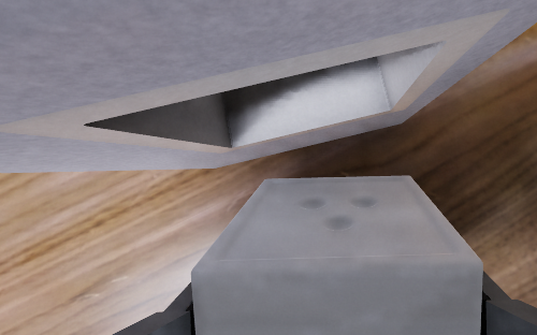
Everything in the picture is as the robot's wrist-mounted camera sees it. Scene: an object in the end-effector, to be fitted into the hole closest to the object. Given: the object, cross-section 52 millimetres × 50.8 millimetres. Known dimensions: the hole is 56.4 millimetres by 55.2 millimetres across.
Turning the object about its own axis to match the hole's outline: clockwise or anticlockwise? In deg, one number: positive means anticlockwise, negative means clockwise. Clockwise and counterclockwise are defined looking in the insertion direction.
0
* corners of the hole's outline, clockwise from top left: (79, 125), (448, 39), (390, 110), (231, 148)
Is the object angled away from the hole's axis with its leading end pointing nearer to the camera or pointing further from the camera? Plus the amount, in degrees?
nearer, 17°
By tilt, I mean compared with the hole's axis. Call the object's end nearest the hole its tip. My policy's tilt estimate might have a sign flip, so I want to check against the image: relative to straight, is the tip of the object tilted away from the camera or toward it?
The tip is tilted toward the camera.
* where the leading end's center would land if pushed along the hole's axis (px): (317, 116)
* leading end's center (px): (338, 206)
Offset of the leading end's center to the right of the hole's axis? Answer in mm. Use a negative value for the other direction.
+4.7
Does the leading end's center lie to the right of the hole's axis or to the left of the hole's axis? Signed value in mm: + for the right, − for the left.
+4.7
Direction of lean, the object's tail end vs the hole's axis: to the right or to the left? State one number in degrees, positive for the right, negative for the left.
-11
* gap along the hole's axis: 24.7 mm
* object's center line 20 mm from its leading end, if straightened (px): (356, 285)
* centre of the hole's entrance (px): (298, 114)
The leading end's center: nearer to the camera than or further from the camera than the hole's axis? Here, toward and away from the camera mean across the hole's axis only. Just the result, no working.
further
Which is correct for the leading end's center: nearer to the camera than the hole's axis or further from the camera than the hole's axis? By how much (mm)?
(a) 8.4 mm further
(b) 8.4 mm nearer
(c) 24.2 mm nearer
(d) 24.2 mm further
a
